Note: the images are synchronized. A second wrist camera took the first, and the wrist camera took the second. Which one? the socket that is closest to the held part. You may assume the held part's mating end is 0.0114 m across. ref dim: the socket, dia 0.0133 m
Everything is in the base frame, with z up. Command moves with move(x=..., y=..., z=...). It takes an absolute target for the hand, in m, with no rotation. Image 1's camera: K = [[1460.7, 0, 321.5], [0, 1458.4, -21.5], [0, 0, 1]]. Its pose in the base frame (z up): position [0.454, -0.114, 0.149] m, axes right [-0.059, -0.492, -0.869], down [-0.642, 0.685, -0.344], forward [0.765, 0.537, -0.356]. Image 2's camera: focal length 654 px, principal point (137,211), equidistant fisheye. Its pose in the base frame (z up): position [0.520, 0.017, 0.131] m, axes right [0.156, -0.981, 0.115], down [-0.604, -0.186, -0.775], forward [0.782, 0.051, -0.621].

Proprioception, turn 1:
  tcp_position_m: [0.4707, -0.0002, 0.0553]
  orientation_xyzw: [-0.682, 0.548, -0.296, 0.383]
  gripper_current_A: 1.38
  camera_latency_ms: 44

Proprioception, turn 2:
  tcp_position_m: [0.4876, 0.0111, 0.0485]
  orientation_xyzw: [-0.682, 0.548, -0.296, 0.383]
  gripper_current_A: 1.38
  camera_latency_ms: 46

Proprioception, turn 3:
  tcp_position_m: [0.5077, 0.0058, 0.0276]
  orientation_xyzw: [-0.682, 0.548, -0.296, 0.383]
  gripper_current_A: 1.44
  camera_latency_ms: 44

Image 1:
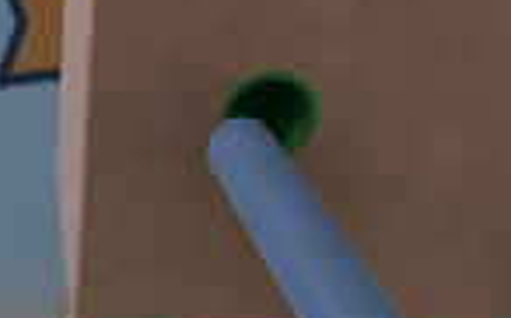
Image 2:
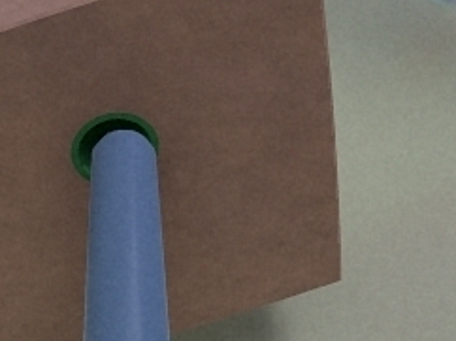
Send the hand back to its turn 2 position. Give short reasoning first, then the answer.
Now at [0.5077, 0.0058, 0.0276]
Move by [-0.0201, 0.0053, 0.0209]
x: 0.5077 - 0.0201 = 0.4876
y: 0.0058 + 0.0053 = 0.0111
z: 0.0276 + 0.0209 = 0.0485
Answer: move(x=0.4876, y=0.0111, z=0.0485)

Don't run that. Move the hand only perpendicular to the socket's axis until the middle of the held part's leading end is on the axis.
move(x=0.5080, y=0.0050, z=0.0195)

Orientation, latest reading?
[-0.682, 0.548, -0.296, 0.383]
